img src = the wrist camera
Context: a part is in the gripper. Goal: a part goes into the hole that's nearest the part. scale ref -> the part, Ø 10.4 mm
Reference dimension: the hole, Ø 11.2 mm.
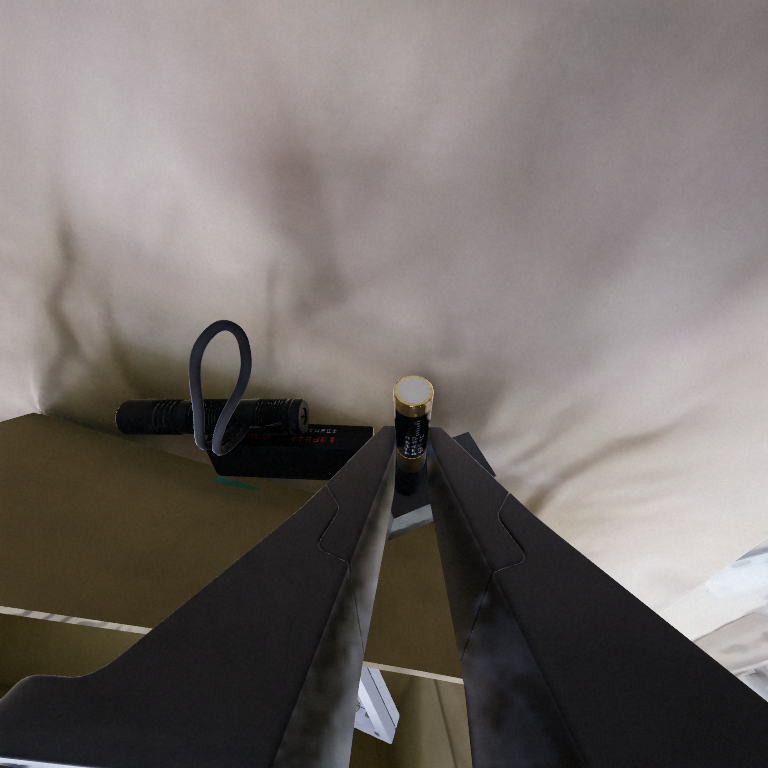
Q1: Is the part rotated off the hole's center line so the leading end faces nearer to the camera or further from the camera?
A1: Further
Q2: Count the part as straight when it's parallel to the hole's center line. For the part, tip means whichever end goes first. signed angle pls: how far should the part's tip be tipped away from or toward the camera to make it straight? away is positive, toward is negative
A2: -2°
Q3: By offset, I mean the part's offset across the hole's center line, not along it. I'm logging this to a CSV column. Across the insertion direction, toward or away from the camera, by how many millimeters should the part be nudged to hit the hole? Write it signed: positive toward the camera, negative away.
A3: 4.4
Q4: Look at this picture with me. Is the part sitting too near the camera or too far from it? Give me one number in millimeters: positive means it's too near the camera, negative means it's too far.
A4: -4.4 mm
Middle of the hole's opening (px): (406, 480)
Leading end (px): (410, 461)
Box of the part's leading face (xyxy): [396, 448, 424, 474]
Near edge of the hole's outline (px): (402, 494)
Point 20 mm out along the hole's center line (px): (413, 459)
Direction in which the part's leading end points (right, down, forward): [0.06, 0.61, 0.79]
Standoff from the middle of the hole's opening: 0.85 cm
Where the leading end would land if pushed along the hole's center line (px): (408, 469)
